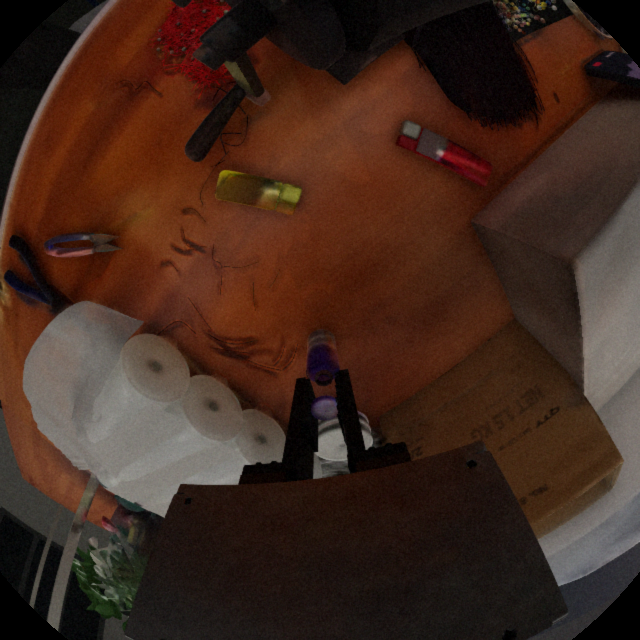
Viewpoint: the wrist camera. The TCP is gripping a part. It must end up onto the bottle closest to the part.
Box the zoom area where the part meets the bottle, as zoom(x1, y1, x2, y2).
zoom(260, 330, 360, 430)
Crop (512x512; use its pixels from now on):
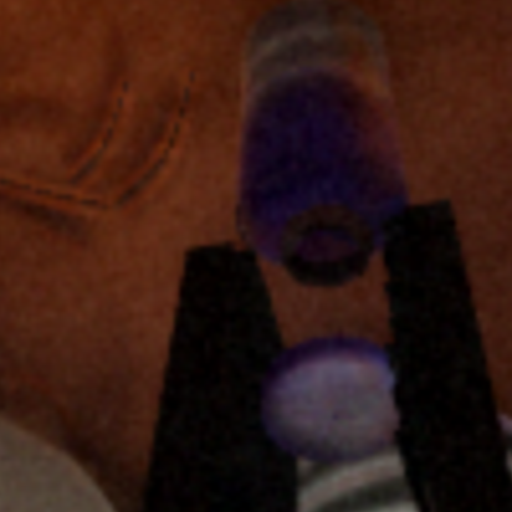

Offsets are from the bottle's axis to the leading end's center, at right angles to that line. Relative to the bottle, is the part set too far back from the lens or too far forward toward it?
Too far forward toward the lens, 6.5 mm.

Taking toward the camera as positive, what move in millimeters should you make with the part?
-6.5 mm

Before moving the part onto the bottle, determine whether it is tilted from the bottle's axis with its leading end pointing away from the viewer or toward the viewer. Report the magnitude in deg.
Away, 13°

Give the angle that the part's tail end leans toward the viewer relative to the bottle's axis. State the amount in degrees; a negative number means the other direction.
13

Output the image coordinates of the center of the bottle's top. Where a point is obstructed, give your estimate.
x=326, y=256

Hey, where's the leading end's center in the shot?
x=334, y=383

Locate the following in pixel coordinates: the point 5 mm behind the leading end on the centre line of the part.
x=334, y=407

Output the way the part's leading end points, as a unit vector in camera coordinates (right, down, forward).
[0.01, -0.33, 0.94]

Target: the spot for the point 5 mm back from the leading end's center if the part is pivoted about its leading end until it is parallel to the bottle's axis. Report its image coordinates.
x=336, y=413

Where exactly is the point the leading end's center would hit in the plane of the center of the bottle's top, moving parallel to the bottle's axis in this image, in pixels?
x=321, y=223

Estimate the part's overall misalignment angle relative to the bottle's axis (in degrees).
13°
